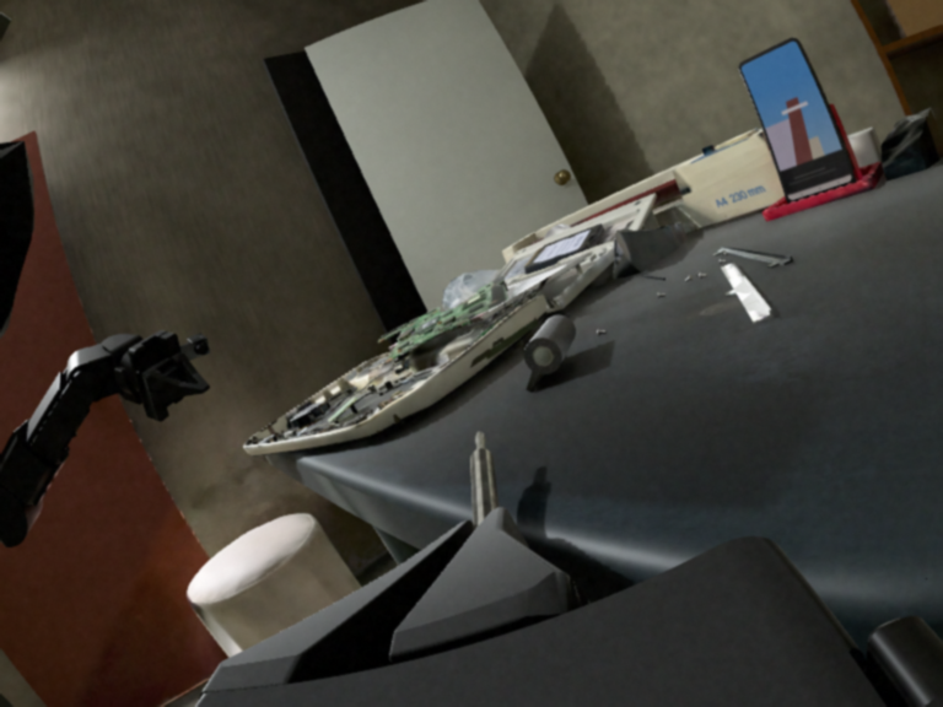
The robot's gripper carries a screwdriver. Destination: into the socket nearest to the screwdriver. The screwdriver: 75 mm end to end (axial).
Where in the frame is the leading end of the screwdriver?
(479, 432)
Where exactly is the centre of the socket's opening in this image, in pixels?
(542, 356)
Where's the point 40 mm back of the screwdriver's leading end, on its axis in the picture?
(486, 511)
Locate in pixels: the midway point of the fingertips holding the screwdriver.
(493, 534)
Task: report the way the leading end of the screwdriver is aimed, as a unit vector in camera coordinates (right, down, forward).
[-0.03, -0.38, 0.93]
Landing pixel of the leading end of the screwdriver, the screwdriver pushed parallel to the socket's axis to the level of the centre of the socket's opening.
(535, 356)
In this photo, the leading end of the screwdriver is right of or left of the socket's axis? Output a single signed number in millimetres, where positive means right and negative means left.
-4
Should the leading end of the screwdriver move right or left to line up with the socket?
Right
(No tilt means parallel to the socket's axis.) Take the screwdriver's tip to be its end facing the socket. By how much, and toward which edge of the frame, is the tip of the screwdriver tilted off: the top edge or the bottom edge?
3° toward the top edge
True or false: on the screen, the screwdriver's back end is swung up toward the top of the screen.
False
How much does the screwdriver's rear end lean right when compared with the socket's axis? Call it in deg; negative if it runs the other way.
21
